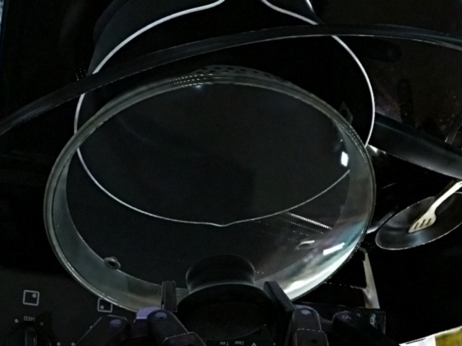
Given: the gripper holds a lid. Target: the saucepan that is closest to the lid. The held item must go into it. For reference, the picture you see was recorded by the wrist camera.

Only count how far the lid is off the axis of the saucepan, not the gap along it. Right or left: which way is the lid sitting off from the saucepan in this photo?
left
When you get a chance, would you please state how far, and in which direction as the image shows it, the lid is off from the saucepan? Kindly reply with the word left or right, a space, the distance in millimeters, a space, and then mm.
left 20.5 mm
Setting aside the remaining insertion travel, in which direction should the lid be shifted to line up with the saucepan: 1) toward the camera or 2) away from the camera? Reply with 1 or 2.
1
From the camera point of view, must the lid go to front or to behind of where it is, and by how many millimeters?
To front, 19.6 mm
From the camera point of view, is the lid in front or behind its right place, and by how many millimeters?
Behind, 19.6 mm
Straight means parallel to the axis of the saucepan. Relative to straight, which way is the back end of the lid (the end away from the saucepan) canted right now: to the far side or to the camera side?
Camera side
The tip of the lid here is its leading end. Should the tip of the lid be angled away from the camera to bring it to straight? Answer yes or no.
no
